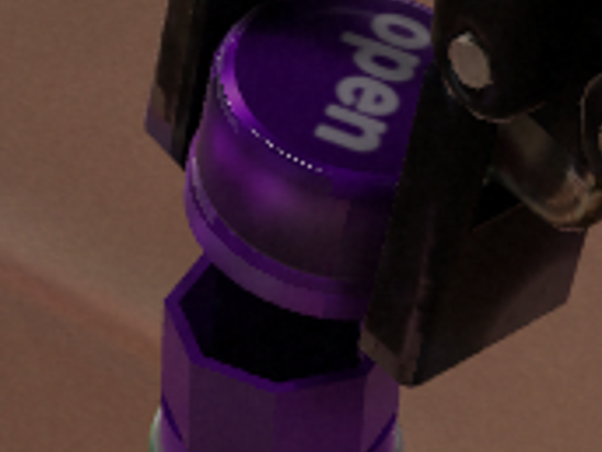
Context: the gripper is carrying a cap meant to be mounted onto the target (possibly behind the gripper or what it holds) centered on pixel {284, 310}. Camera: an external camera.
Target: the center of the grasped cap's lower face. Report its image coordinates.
(333, 207)
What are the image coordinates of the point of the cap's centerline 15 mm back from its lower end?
(359, 97)
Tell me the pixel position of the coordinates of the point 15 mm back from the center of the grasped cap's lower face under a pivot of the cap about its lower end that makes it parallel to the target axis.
(342, 84)
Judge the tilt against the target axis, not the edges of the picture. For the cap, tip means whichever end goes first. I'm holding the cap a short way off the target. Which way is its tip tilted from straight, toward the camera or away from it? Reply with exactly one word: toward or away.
away
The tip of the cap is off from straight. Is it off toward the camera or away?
away
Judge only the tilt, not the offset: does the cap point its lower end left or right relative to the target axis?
Left
